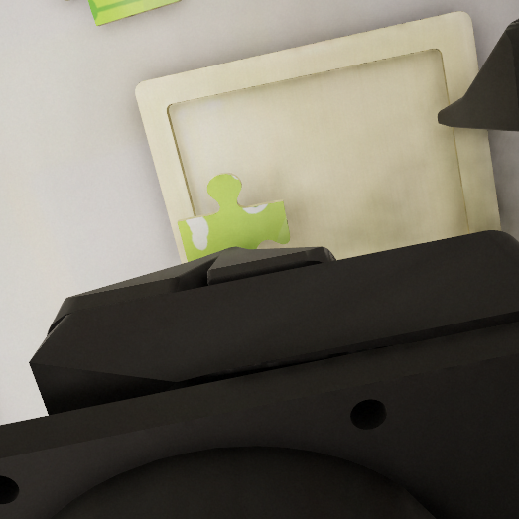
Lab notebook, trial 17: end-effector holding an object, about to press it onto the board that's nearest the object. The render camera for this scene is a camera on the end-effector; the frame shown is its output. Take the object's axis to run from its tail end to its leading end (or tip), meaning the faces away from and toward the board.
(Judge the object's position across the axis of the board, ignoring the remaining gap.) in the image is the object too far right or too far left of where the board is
too far left

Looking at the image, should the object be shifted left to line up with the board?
No

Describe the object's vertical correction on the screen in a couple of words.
Move it up

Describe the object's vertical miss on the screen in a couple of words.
Too far down

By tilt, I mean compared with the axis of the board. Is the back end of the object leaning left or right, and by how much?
Right, 7°

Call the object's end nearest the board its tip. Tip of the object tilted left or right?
Left
